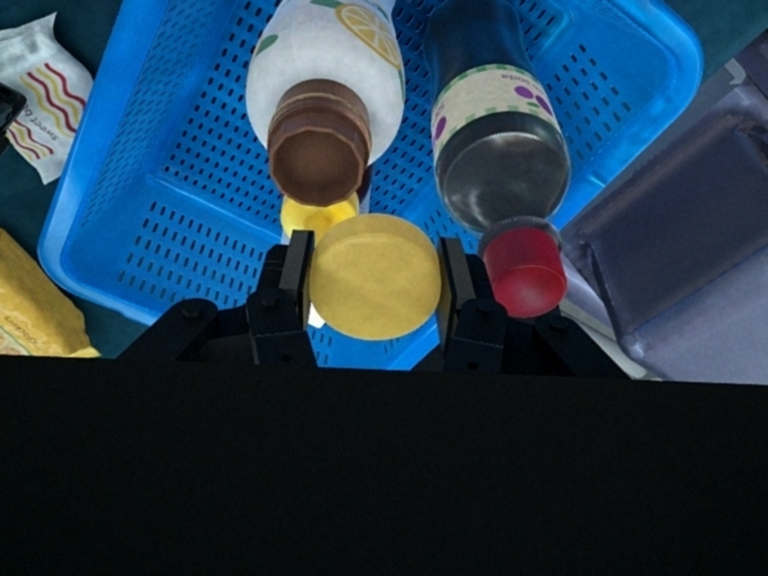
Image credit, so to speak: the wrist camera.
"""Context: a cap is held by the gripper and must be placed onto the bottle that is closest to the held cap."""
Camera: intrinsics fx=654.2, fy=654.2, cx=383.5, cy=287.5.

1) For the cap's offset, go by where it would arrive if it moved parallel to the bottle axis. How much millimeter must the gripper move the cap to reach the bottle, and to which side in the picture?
22.4 mm to the left
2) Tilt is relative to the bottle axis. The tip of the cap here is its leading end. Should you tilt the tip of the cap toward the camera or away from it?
toward
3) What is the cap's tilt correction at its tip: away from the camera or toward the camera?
The tip needs 7° toward the camera.
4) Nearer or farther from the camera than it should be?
farther
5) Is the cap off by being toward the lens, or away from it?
Away from the lens, 4.6 mm.
